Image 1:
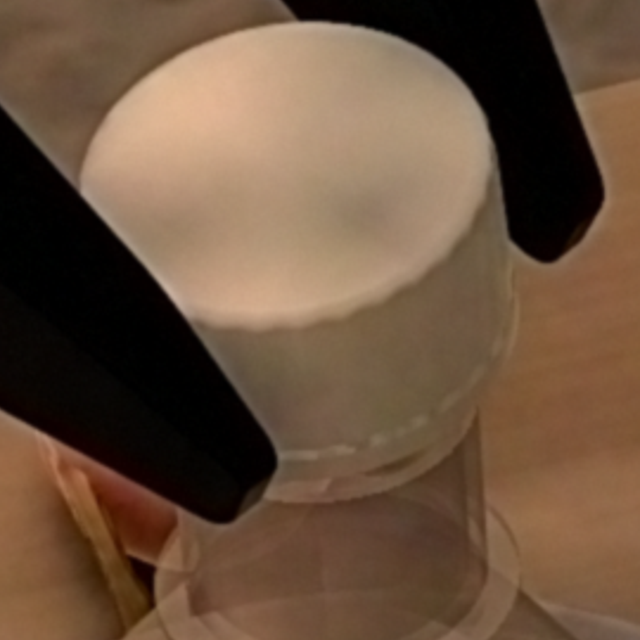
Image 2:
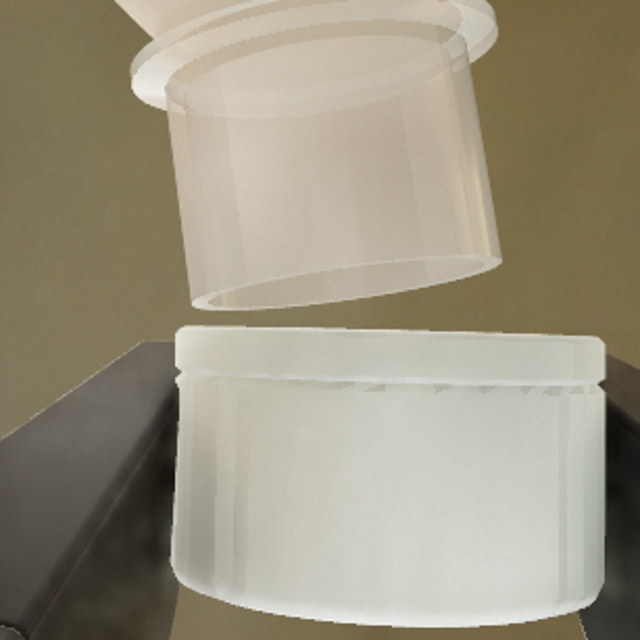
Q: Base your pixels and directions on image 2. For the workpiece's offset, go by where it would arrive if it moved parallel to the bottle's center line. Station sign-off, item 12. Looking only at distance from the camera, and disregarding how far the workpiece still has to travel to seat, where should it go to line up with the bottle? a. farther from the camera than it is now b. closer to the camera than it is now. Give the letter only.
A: a
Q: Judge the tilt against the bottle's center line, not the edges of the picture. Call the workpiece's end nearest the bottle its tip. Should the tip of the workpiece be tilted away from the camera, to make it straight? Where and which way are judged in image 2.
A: Yes
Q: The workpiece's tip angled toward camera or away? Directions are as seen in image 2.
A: toward
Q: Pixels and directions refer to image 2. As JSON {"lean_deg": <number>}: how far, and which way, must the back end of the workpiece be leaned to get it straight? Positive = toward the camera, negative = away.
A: {"lean_deg": 3.9}
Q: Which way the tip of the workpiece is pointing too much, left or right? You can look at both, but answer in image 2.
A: It points too much to the right.
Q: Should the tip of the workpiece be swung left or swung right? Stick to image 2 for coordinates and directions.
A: It should be swung left.
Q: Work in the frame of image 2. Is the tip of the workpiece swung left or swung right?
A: It's swung right.
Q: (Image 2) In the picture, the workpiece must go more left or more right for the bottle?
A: More left
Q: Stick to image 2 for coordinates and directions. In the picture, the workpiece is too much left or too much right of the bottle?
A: Too much right
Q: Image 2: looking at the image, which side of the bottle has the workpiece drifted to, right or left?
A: right
